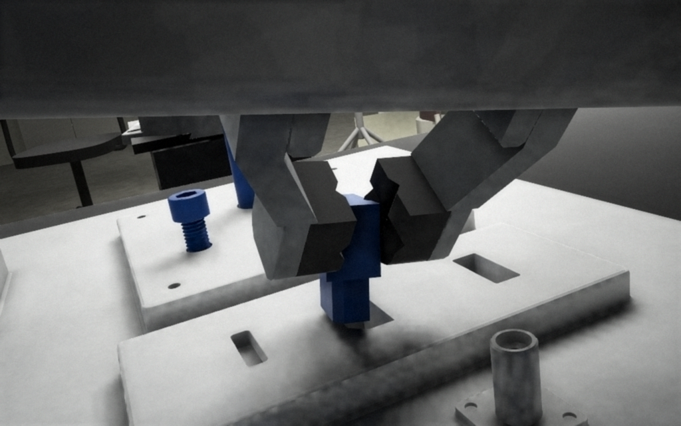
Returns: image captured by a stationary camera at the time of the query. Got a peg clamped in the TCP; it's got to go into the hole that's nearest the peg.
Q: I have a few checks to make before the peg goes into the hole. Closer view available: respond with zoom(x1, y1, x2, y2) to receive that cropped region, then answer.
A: zoom(280, 220, 420, 360)
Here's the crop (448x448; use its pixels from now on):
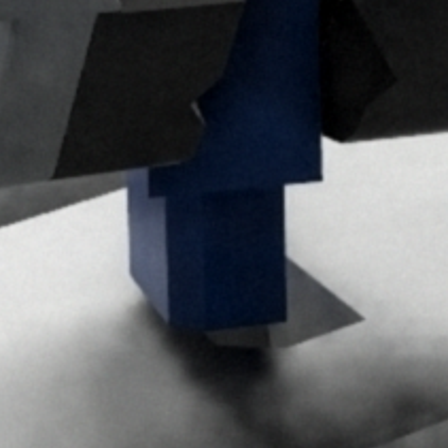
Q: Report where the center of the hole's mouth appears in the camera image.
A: [246, 292]
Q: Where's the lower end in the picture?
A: [201, 293]
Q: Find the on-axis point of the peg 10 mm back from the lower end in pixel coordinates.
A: [197, 159]
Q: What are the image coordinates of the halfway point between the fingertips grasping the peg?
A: [214, 97]
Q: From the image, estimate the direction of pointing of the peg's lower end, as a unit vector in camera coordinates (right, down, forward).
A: [0.03, 0.99, 0.14]
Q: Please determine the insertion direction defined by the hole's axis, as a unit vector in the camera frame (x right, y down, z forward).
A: [0.15, 0.94, 0.30]
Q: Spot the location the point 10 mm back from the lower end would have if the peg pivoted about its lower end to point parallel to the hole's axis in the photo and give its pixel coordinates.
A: [181, 168]
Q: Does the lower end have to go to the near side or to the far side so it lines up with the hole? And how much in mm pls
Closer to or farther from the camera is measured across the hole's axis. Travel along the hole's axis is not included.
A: far side, 3 mm
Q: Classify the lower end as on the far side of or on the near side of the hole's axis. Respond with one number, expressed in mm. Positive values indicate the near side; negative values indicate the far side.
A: +3
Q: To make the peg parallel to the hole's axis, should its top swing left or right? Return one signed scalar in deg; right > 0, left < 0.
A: -7
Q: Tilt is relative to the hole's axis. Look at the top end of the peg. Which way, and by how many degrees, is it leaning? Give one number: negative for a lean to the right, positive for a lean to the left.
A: -7°
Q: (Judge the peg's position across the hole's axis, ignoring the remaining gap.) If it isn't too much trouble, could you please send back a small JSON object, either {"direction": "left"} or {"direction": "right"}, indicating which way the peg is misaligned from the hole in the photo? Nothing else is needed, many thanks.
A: {"direction": "left"}
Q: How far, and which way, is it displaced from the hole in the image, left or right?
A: 3 mm left
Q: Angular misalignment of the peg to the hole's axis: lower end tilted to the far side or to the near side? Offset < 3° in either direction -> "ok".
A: near side
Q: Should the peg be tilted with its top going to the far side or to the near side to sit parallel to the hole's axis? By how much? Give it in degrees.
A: near side, 9°
